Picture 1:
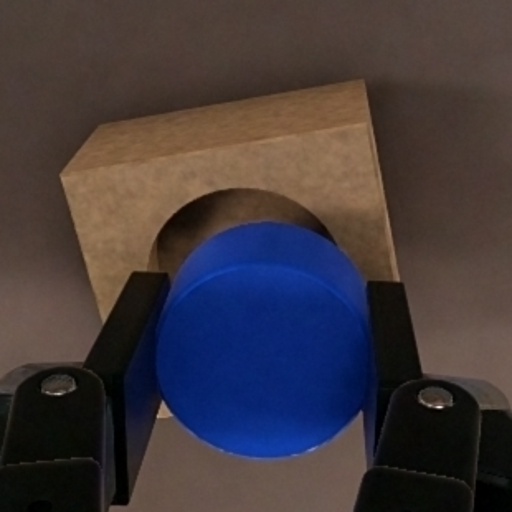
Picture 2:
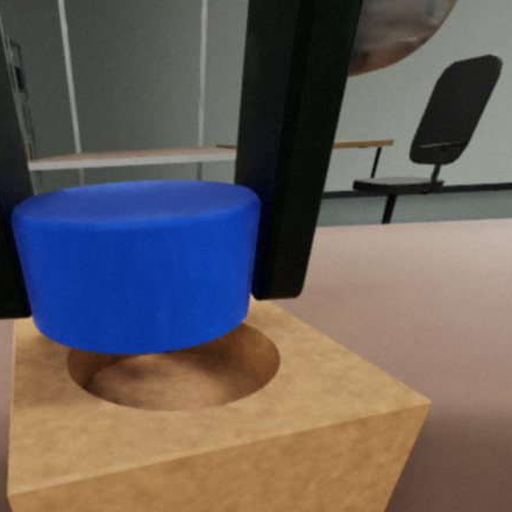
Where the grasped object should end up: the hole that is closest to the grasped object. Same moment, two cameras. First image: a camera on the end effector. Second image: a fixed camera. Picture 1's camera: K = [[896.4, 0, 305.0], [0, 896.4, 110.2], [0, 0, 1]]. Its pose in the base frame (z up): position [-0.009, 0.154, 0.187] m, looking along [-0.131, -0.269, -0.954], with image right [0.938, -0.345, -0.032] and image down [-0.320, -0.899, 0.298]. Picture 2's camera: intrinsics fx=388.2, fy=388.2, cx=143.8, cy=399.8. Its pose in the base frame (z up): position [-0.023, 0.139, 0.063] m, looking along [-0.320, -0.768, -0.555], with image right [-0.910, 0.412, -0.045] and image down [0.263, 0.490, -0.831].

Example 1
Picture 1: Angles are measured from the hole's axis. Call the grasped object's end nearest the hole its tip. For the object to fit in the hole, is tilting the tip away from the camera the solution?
No
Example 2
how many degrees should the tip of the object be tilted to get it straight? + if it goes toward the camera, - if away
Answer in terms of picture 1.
+2°
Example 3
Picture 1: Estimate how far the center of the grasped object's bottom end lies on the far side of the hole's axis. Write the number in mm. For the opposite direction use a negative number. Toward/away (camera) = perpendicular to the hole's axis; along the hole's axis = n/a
2
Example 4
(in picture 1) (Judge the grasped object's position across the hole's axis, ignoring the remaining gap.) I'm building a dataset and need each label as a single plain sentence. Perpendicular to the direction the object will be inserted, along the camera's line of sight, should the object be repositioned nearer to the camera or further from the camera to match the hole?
It should be repositioned nearer to the camera.
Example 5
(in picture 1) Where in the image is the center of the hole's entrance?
(245, 280)
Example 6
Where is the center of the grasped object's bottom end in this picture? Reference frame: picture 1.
(269, 316)
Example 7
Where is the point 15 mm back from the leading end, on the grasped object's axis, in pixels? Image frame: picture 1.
(263, 359)
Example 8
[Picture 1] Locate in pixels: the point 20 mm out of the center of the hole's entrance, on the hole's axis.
(234, 335)
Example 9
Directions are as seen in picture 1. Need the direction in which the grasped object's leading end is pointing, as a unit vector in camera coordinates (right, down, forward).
[0.03, -0.26, 0.97]
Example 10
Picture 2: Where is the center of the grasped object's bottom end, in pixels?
(140, 302)
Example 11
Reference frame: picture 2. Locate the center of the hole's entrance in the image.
(171, 350)
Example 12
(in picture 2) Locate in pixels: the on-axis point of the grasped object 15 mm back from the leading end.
(135, 210)
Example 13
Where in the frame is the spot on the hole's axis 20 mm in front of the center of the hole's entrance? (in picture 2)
(170, 236)
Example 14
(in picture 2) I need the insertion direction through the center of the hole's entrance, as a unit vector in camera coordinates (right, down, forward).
[0.05, 0.83, 0.55]
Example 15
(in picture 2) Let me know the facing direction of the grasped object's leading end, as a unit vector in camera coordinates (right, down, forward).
[0.05, 0.81, 0.59]
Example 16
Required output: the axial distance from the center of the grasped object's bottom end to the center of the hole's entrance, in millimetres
9 mm
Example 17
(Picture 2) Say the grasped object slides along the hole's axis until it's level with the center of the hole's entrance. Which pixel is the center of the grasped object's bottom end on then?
(142, 345)
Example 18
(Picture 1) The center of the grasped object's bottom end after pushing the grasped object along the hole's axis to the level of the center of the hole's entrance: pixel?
(272, 293)
